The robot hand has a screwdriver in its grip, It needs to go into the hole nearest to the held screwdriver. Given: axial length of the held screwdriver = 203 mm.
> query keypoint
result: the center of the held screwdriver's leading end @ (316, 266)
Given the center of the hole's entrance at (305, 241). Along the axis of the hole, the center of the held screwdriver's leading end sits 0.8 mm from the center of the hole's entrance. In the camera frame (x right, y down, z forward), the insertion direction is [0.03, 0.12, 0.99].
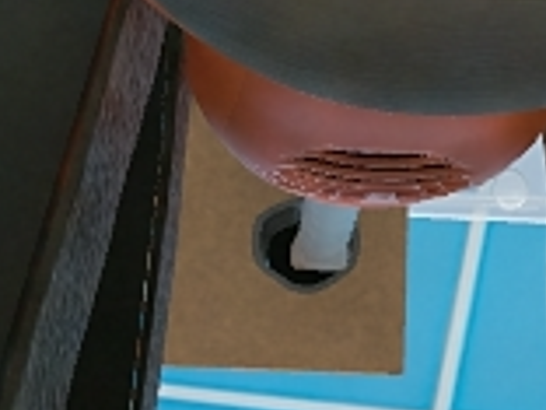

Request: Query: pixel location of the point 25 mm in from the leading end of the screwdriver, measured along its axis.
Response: (323, 233)

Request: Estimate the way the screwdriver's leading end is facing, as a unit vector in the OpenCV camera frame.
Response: [0.00, 0.21, 0.98]

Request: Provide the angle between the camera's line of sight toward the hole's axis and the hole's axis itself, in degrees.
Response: 3

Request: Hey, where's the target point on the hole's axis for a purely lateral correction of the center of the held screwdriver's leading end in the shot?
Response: (305, 241)

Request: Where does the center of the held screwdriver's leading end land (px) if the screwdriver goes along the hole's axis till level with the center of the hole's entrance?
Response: (316, 266)

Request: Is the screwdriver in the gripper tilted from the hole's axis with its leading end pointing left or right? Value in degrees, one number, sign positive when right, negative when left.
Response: -2

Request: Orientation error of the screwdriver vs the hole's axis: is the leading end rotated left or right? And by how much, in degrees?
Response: 2 degrees left

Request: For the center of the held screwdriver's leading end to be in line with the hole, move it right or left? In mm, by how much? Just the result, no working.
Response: 1.2 mm left

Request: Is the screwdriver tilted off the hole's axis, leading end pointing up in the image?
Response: No

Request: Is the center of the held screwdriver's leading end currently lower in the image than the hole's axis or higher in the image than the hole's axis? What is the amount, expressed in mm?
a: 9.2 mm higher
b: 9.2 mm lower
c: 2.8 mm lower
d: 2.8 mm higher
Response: c

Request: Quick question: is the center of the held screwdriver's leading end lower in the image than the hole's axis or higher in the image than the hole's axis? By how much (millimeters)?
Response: 2.8 mm lower
